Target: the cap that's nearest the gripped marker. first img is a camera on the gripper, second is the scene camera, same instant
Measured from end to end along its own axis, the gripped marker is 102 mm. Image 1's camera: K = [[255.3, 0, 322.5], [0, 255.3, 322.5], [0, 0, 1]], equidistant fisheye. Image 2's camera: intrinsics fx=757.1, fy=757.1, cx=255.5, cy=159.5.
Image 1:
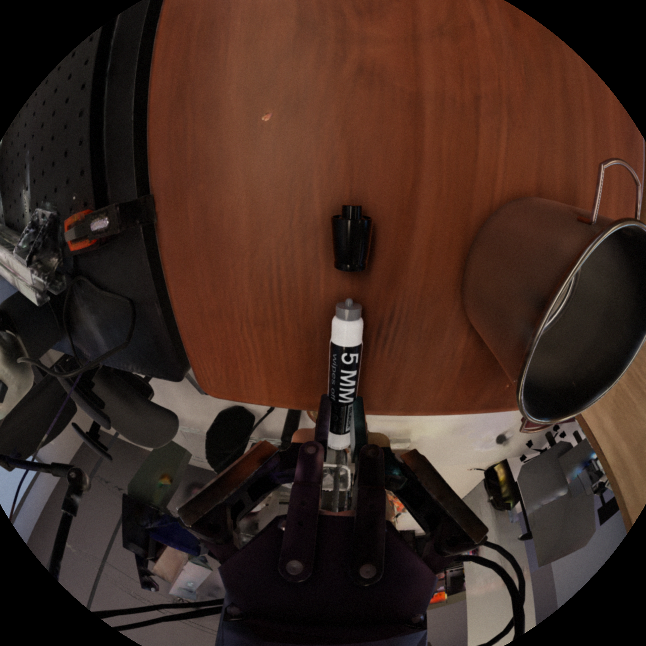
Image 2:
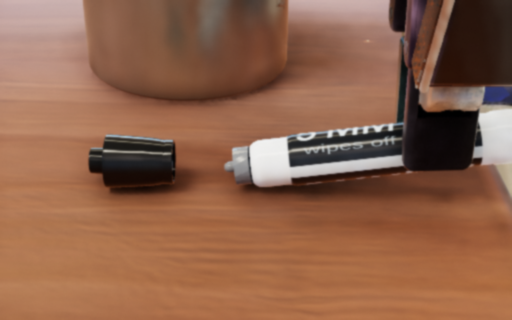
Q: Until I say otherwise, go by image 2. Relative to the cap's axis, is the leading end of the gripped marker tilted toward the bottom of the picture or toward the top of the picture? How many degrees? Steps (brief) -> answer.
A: Leading end at (224, 167)
50 mm back along its center line: (368, 151)
If it were straight, that would be at (367, 170)
The difference has a component of 18.2 px toward the top of the picture
At about 2.9 px/mm, that's 18.2 / 2.9 = 6.3 mm
Its rear end leans asin(6.3 / 50) = 7° that way, so its leading end points toward the bottom of the picture
So: down, 7°
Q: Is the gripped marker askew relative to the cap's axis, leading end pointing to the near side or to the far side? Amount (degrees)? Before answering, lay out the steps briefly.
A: If it were straight, the gripped marker would be seen about 89° from end-on
It's seen about 83° from end-on
Its rear end leans 89 - 83 = 6° to the near side, so its leading end points to the far side
So: far side, 6°
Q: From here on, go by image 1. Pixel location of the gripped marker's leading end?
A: (349, 298)
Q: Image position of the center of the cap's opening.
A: (350, 266)
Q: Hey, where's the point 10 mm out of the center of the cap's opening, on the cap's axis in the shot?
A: (349, 286)
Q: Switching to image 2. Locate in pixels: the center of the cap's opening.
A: (173, 161)
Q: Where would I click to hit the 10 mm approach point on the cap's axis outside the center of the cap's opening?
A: (202, 162)
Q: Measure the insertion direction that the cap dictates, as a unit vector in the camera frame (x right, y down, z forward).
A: [-1.00, -0.02, -0.02]
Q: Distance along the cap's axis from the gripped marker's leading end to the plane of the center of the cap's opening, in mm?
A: 17.3 mm
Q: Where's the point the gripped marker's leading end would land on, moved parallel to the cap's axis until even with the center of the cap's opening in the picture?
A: (174, 166)
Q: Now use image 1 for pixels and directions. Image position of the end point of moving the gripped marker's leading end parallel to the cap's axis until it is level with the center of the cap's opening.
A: (350, 265)
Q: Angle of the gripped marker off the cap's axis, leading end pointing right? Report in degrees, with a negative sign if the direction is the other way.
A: 1
